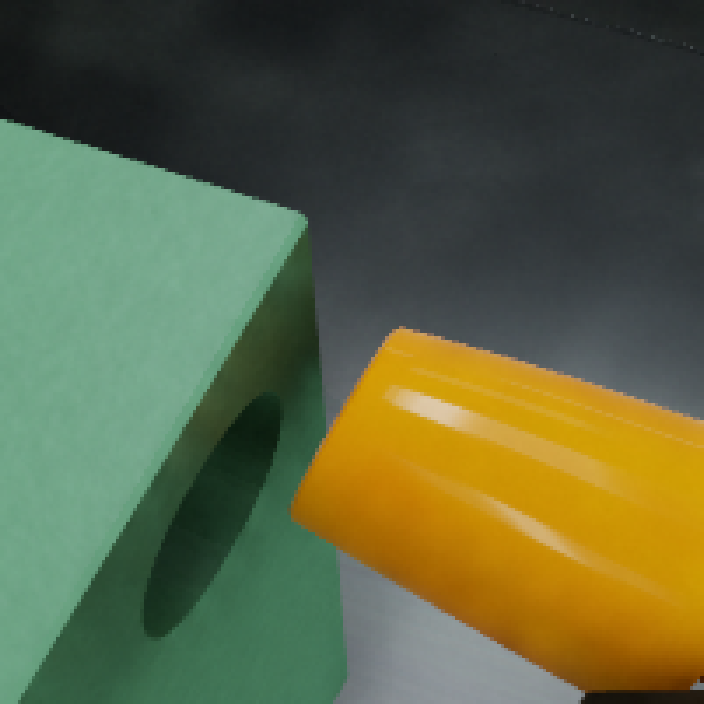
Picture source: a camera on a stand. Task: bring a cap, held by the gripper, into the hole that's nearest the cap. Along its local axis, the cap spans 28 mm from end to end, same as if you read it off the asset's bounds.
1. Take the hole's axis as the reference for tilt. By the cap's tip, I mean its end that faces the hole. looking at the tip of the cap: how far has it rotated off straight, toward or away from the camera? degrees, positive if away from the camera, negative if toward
-7.6°
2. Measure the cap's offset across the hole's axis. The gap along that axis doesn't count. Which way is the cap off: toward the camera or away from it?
Toward the camera, 9.2 mm.
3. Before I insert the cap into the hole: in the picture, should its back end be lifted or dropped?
Lifted
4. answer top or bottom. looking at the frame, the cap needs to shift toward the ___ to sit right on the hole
bottom
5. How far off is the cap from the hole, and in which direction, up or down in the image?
9.8 mm up
